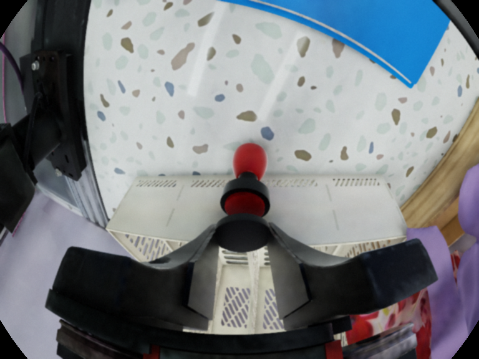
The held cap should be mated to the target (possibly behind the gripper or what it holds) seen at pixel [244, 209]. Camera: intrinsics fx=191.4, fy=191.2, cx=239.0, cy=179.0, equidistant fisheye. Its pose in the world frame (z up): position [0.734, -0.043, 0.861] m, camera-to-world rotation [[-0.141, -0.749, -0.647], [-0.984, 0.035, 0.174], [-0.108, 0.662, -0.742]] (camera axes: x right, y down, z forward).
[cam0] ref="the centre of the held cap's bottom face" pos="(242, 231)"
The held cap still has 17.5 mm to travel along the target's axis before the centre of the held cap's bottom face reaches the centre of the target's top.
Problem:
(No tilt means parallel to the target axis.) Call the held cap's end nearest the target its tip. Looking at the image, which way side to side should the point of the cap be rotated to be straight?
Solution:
Right
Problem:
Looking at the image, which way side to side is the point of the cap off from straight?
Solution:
Left
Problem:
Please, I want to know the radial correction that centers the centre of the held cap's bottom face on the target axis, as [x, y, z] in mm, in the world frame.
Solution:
[3.2, -0.4, 0.0]
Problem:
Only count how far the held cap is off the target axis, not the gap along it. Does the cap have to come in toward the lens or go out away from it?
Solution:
in
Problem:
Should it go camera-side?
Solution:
Yes.
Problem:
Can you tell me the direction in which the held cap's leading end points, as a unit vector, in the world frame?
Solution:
[-0.04, 0.12, -0.99]
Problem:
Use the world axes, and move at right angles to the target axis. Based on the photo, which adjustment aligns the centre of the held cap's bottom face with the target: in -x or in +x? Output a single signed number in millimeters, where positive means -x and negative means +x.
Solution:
-3
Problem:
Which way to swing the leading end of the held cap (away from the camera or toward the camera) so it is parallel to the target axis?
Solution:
toward
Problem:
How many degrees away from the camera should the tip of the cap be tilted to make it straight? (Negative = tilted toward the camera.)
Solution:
-3.9°
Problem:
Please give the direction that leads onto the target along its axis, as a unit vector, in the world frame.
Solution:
[0.00, 0.00, -1.00]
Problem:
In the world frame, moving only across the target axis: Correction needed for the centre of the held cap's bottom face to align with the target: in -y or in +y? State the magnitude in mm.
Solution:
0 mm
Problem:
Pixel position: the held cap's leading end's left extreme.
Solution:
(214, 229)
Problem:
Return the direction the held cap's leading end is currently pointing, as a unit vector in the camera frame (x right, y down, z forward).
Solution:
[-0.01, -0.62, 0.79]
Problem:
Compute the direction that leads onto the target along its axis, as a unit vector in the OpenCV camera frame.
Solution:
[0.11, -0.66, 0.74]
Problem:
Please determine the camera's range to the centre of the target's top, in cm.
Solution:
14.7 cm
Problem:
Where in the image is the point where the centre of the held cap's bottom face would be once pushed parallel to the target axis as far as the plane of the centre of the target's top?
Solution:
(244, 212)
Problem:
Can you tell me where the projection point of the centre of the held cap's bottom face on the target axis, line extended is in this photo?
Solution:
(242, 228)
